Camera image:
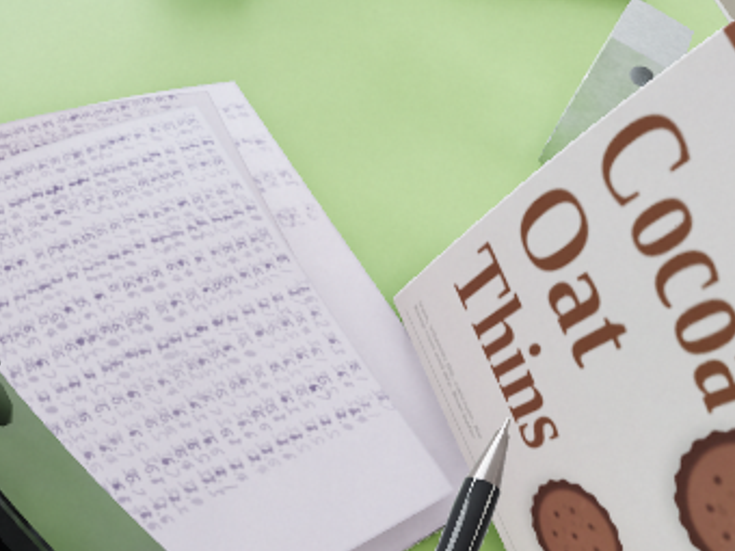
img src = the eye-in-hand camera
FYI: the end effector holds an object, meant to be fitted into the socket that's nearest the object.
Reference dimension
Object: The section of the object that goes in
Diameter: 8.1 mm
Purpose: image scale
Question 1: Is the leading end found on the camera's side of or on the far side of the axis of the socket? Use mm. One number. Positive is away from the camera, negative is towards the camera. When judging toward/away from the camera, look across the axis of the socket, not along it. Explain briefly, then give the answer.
Leading end at (509, 417), socket at (641, 76)
Gap along the axis ≈ 150.9 mm
Pushed straight in, it lands at (655, 59)
Its miss has a component of 21.3 px towards the camera
Scale that way ≈ 2.26 px/mm
Offset = 21.3 / 2.26 = 9.4 mm
Answer: -9.4
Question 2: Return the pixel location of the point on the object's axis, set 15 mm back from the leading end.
(484, 481)
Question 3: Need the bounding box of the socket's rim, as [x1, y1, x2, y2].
[629, 65, 654, 87]
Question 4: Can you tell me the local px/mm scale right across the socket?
2.8
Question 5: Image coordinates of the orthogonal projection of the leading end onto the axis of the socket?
(493, 430)
